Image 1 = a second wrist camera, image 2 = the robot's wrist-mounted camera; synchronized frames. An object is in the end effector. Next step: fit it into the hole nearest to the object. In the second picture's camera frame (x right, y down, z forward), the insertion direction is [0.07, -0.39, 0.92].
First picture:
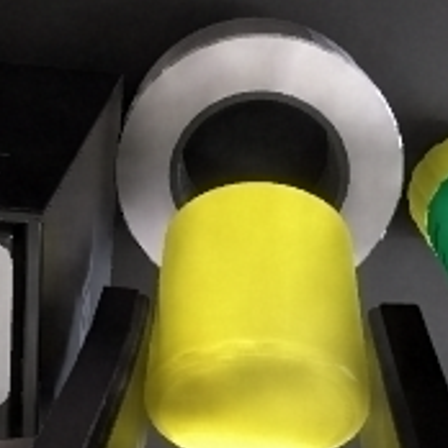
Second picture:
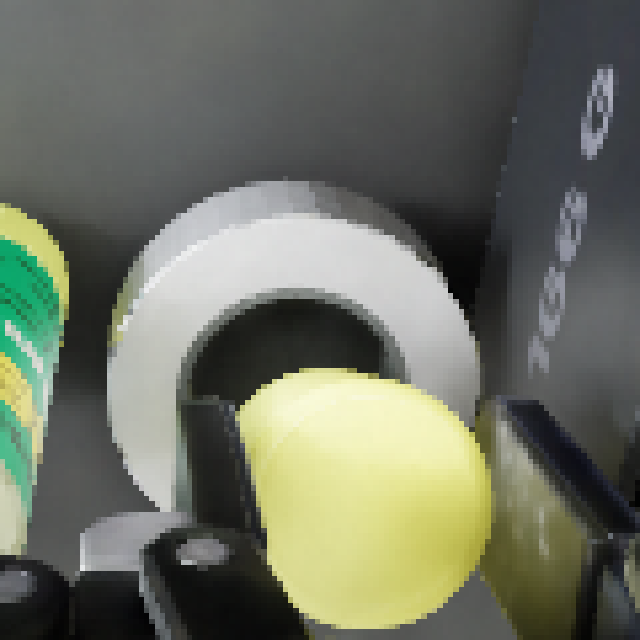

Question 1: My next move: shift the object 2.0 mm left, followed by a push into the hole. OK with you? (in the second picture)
Not yet. Tilt the object's rear end 8° left and 20° farther from the camera, pivoting on its leading end. Then make that move, and slide it straight in.
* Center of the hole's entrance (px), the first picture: (259, 177)
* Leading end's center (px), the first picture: (257, 249)
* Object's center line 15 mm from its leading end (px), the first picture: (257, 325)
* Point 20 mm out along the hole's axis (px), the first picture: (265, 218)
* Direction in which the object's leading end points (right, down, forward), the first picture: [0.03, -0.63, 0.78]
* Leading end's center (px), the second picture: (325, 478)
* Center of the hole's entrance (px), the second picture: (292, 395)
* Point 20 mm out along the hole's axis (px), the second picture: (304, 451)
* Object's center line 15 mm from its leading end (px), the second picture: (345, 491)
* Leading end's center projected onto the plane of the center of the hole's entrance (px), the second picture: (303, 391)
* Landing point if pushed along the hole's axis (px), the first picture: (250, 181)
